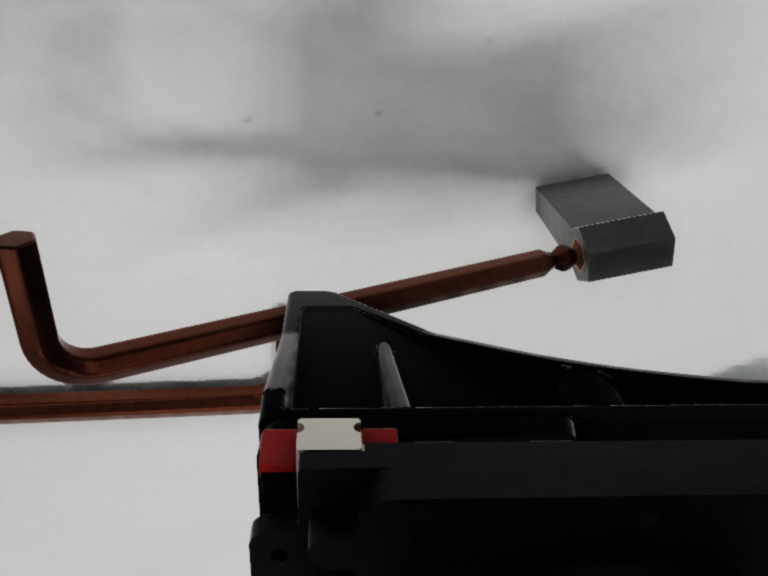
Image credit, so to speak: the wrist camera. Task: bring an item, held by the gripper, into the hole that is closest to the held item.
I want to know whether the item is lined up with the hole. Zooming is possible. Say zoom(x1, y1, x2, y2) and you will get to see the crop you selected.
zoom(490, 190, 600, 300)
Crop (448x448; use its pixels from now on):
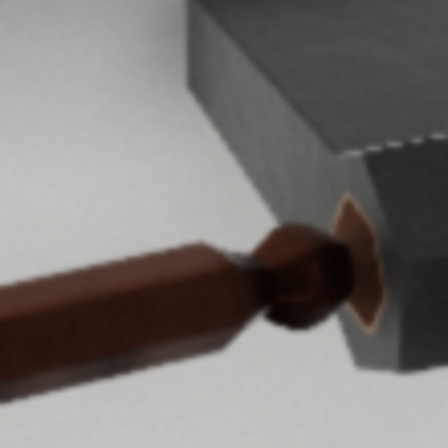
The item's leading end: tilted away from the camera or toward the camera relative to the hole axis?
Away
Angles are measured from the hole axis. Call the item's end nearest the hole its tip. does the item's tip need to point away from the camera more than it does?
no
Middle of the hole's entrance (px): (358, 263)
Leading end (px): (337, 267)
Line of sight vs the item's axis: 50°
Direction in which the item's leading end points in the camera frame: [0.89, -0.19, 0.42]
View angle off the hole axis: 71°
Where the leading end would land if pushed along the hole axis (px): (357, 263)
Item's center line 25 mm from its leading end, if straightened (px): (33, 326)
